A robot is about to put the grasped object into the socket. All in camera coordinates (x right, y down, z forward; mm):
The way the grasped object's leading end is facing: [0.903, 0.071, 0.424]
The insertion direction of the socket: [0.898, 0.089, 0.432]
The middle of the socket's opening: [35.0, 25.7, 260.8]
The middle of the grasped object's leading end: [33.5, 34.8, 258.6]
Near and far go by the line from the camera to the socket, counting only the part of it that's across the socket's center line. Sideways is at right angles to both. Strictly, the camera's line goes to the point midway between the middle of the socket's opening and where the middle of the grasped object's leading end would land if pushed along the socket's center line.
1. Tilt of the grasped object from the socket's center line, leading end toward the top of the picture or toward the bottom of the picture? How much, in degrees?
1 degree up
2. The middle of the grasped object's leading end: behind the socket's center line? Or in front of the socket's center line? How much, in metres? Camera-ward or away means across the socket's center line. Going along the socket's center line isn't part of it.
0.0006 m in front
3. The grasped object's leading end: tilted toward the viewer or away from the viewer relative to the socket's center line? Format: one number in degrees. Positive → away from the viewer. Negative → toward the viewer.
-1
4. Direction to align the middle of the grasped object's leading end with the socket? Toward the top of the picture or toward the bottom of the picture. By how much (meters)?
0.0093 m up
